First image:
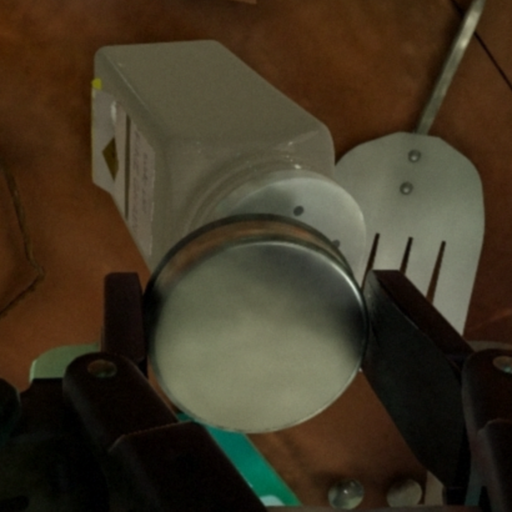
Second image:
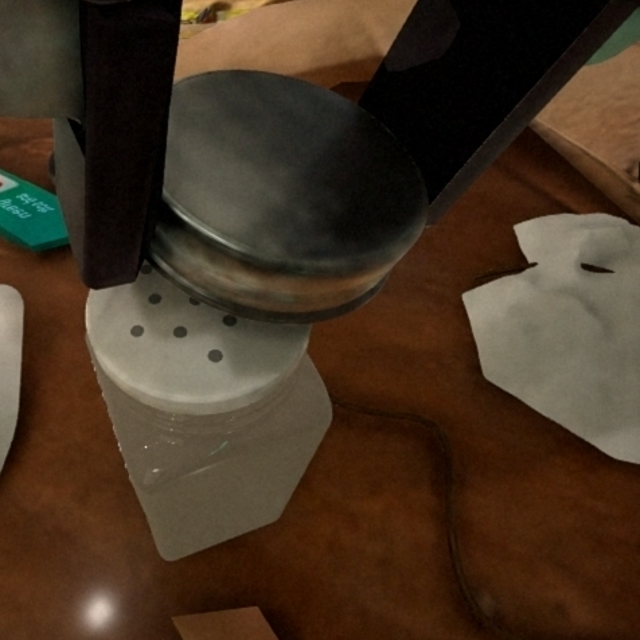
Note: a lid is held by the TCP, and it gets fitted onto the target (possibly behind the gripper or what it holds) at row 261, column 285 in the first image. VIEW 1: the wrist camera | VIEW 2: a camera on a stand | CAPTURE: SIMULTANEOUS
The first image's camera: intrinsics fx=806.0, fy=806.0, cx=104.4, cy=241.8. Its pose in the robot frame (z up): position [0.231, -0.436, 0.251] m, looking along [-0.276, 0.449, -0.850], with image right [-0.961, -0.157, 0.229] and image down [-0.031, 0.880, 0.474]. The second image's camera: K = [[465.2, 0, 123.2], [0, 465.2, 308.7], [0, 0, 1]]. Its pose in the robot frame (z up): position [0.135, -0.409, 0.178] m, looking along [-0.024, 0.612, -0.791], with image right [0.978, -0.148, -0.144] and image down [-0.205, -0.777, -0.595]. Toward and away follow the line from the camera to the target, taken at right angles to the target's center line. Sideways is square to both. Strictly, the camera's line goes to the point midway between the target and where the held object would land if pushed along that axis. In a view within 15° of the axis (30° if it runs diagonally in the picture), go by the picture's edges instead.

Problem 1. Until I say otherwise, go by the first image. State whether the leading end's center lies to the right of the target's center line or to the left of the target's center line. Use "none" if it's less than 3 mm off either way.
Left
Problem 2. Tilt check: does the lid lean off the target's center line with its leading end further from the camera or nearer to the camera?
Further
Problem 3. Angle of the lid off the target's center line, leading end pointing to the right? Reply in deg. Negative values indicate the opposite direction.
6
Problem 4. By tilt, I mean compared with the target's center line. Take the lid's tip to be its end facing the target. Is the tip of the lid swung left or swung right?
It's swung right.
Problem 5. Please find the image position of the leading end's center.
(248, 315)
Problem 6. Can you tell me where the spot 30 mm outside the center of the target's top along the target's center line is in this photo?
(353, 341)
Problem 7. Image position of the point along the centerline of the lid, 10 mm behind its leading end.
(257, 338)
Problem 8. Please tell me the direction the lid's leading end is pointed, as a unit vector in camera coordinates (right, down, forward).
[-0.01, -0.36, 0.93]
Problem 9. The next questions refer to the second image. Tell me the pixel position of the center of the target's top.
(194, 297)
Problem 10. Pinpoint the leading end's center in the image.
(254, 208)
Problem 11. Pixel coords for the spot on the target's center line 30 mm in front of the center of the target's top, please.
(188, 145)
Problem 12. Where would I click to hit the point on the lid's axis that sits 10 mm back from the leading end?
(278, 157)
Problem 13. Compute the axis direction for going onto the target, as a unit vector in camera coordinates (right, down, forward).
[0.14, 0.60, 0.79]
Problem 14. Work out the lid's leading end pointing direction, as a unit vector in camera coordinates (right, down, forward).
[-0.11, 0.55, 0.83]
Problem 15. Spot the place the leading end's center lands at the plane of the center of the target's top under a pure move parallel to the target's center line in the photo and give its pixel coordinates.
(249, 256)
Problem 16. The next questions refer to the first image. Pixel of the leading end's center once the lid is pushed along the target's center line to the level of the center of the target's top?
(228, 286)
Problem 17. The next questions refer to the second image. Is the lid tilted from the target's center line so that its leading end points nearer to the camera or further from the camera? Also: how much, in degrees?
Further, 1°
